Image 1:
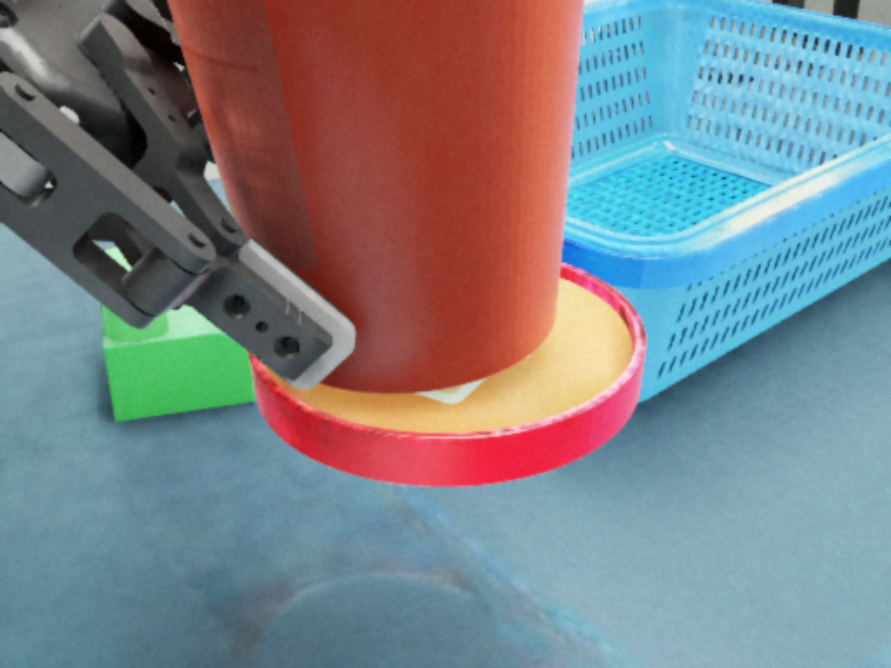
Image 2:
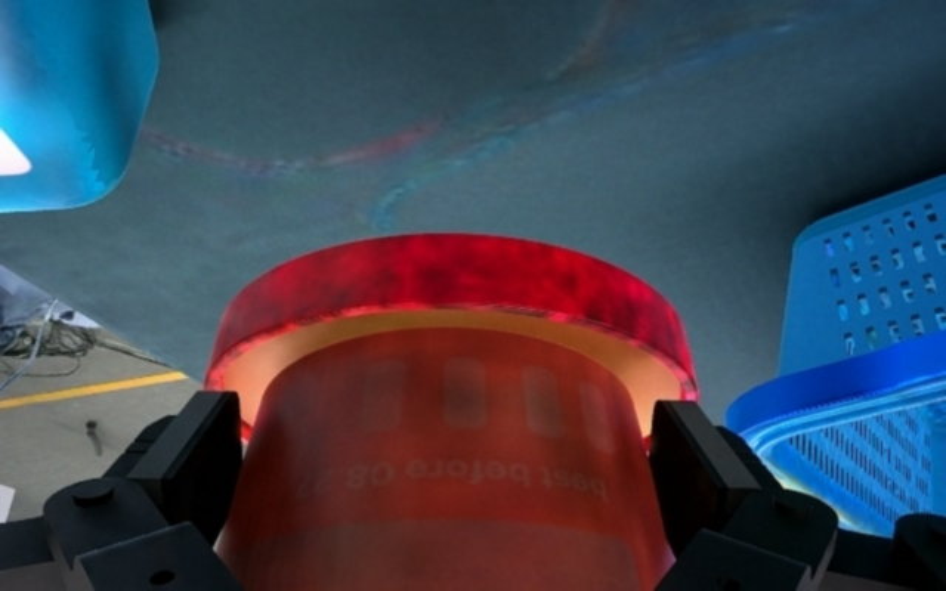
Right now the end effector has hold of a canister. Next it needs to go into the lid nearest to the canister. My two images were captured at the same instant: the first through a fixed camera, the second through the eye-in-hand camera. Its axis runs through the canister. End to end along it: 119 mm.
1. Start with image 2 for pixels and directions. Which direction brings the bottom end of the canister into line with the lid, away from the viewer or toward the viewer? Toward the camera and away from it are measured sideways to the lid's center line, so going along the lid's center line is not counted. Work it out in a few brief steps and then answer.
Image 2: leading end at (448, 419), lid at (452, 422)
Image 1: leading end at (412, 321), lid at (446, 328)
Let g be the gap along the axis, d the offset away from image 2's camera, and s the offset to the right in image 2
s ≈ -0.9 mm
In image 2 it looks -0.6 mm out along the axis: 0.93 g + 0.36 d = -0.6
In image 1 it looks -9.9 mm across the axis (right is positive): 1.0 d - 0.04 s = -9.9
Solving: g = 3.2 mm, d = -9.9 mm
Answer: Away

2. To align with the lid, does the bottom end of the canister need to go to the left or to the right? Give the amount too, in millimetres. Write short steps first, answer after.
Leading end at (448, 419), lid at (452, 422)
Gap along the axis ≈ 3.2 mm
Pushed straight in, it lands at (448, 406)
Its miss has a component of 3.9 px to the left
Scale that way ≈ 4.24 px/mm
Offset = 3.9 / 4.24 = 0.9 mm
Answer: 0.9 mm right

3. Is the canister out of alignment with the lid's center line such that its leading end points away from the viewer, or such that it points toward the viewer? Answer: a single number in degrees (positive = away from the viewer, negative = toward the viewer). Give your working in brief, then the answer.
Leading end at (448, 419)
30 mm back along its center line: (446, 553)
If it were straight, that would be at (444, 555)
The difference has a component of 2.0 px toward the viewer
At about 1.06 px/mm, that's 2.0 / 1.06 = 1.9 mm
Its tail end leans asin(1.9 / 30) = 4° that way, so its leading end points away from the viewer
Answer: 4

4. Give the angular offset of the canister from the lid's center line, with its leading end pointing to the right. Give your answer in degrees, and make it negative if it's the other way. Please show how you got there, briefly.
Leading end at (448, 419)
30 mm back along its center line: (446, 553)
If it were straight, that would be at (444, 555)
The difference has a component of 1.8 px to the right
At about 4.83 px/mm, that's 1.8 / 4.83 = 0.4 mm
Its tail end leans asin(0.4 / 30) = 1° that way, so its leading end points to the left
Answer: -1

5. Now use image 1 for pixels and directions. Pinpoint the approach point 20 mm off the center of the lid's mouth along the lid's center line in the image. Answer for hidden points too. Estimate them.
(445, 267)

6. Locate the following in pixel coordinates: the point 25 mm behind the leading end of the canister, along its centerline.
(404, 243)

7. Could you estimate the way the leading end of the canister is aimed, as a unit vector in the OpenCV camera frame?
[0.08, 0.88, 0.47]

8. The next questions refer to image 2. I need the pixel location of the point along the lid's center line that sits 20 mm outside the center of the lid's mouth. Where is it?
(450, 505)

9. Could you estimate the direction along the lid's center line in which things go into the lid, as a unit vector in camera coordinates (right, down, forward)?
[0.01, -0.86, 0.51]

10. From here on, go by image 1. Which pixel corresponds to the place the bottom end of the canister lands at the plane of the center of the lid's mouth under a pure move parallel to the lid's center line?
(412, 331)
